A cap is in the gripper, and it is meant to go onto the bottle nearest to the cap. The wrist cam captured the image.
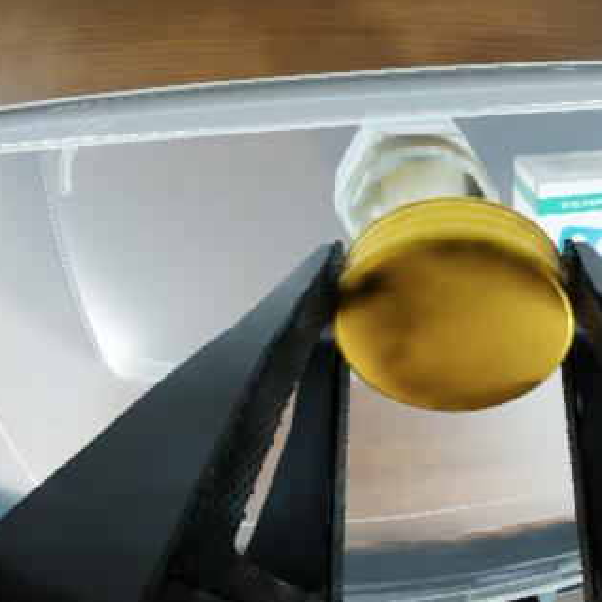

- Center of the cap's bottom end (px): [453, 295]
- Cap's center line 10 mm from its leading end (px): [453, 332]
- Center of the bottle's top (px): [425, 226]
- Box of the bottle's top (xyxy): [351, 154, 497, 290]

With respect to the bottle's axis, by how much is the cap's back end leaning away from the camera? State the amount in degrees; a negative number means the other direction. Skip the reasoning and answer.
4
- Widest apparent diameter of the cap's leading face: 228 px
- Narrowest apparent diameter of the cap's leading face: 178 px
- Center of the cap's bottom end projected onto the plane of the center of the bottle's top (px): [427, 225]

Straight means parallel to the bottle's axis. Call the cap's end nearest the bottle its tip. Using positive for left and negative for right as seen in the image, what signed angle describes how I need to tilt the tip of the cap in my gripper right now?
13°

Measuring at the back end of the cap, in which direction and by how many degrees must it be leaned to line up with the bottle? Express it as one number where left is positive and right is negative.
-13°
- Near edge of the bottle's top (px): [402, 158]
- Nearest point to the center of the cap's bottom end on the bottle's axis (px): [451, 296]
